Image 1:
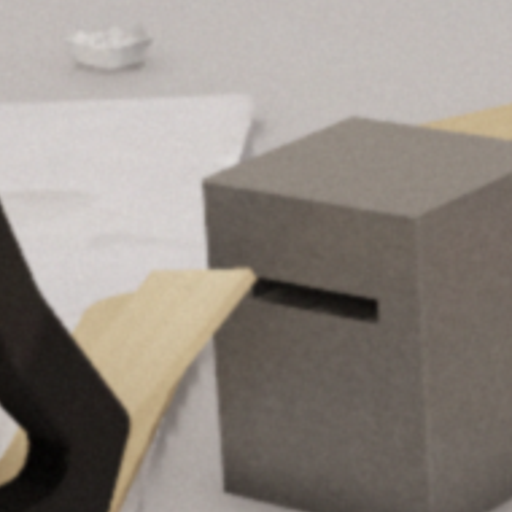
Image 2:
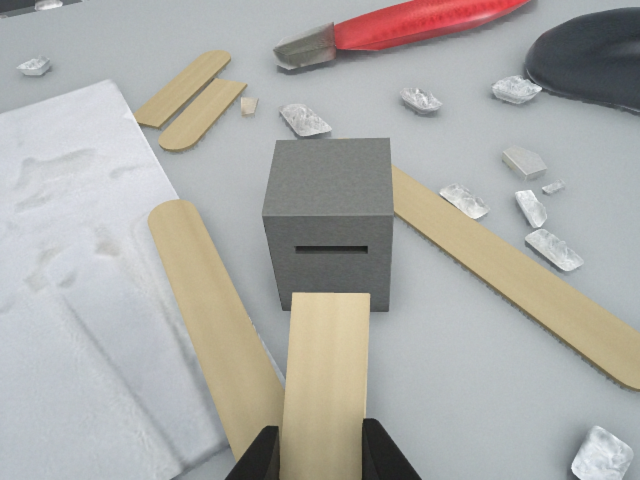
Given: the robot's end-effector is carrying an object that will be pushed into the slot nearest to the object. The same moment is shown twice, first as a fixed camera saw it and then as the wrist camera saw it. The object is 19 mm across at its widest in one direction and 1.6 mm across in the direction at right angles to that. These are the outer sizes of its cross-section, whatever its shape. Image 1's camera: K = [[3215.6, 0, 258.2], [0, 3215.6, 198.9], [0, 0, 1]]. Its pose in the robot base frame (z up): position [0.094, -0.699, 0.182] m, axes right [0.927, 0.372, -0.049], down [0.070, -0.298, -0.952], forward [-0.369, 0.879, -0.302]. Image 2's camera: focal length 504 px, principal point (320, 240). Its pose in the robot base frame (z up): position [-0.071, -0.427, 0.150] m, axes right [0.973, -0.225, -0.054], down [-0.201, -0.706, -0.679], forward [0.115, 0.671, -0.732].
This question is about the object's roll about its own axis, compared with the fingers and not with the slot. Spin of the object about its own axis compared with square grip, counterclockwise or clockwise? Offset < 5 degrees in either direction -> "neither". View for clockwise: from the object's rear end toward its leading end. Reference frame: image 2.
Counterclockwise
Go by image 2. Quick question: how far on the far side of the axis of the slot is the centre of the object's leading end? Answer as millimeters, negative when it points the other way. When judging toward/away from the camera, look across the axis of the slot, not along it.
-10.8
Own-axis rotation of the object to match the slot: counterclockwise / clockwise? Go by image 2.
Clockwise
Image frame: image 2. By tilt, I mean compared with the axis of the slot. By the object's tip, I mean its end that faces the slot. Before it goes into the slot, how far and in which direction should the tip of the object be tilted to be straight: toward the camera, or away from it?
29° away from the camera
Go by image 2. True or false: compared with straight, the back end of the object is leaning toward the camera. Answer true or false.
false
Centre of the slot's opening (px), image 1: (314, 299)
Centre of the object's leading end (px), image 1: (203, 274)
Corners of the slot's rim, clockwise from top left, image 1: (250, 275), (377, 299), (379, 324), (252, 299)
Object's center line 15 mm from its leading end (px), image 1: (134, 360)
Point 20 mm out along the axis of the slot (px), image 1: (216, 345)
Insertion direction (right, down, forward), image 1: [0.62, -0.27, 0.74]
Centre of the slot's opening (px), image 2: (331, 249)
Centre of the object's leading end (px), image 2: (330, 293)
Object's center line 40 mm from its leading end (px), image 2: (320, 475)
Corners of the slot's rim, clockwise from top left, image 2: (294, 246), (367, 245), (367, 253), (295, 253)
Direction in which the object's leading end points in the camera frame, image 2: [0.06, -0.97, 0.24]
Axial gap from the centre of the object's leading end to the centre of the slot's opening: 23.3 mm
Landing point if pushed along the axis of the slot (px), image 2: (334, 223)
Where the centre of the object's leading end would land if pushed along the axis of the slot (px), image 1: (318, 222)
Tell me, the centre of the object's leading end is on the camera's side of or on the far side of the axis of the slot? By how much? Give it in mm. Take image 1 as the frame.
Camera's side, 6.3 mm
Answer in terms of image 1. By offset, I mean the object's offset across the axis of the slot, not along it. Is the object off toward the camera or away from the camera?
toward the camera
